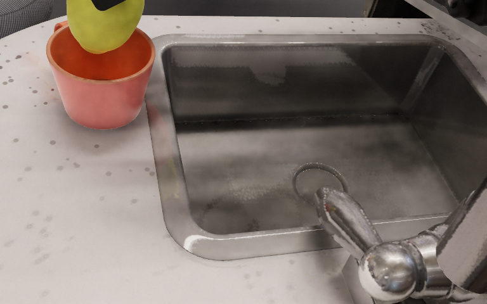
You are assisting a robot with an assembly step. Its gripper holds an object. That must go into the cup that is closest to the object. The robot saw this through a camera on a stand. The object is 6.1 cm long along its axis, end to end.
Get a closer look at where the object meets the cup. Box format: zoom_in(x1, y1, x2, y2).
zoom_in(0, 0, 230, 230)
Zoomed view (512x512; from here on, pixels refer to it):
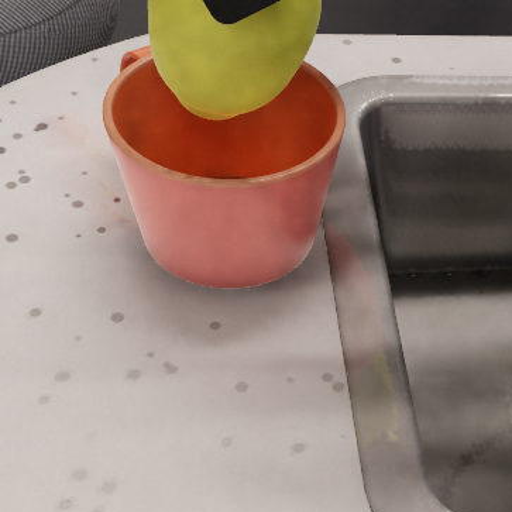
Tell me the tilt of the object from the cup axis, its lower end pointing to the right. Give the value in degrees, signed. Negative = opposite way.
-12
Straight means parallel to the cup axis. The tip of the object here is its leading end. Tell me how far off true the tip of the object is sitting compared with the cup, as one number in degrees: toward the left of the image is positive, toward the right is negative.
12°
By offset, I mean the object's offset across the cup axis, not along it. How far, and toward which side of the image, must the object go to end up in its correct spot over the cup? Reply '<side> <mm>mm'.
right 4.4mm
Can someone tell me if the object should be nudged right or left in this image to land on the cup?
It should be nudged right.
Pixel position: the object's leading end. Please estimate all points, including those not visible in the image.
(208, 107)
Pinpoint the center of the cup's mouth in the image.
(226, 107)
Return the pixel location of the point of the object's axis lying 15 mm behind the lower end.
(219, 57)
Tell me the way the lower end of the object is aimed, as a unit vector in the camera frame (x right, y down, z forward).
[-0.36, 0.65, 0.67]
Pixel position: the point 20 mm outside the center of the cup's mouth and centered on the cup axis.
(224, 37)
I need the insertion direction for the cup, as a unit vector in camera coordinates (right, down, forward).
[-0.16, 0.68, 0.72]
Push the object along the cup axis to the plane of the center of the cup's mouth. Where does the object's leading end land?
(208, 109)
